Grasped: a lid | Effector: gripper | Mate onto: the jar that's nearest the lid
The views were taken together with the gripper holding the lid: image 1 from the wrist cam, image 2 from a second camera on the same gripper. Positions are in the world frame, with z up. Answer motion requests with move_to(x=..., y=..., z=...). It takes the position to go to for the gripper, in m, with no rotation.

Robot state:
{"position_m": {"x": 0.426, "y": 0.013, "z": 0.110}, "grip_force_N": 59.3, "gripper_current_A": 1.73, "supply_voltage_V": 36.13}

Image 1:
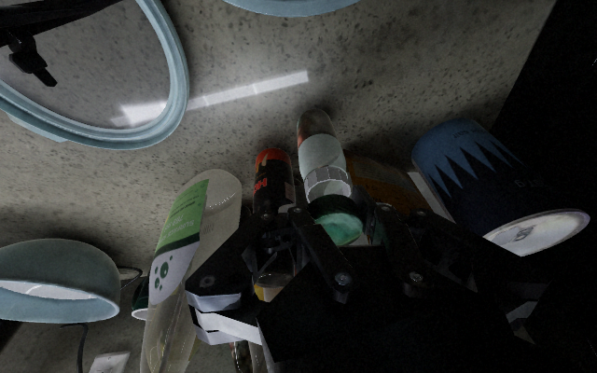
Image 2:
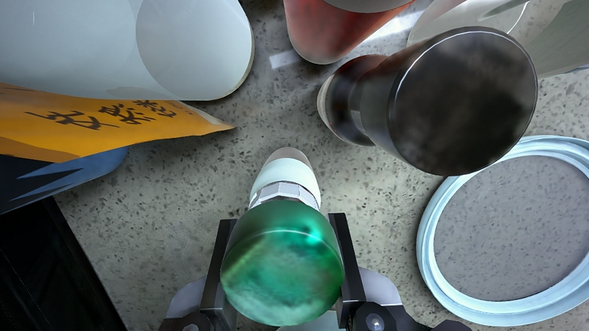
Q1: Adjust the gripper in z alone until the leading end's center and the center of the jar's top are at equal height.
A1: move_to(x=0.426, y=0.013, z=0.093)
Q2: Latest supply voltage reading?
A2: 36.13 V
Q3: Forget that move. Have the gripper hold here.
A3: move_to(x=0.426, y=0.013, z=0.110)
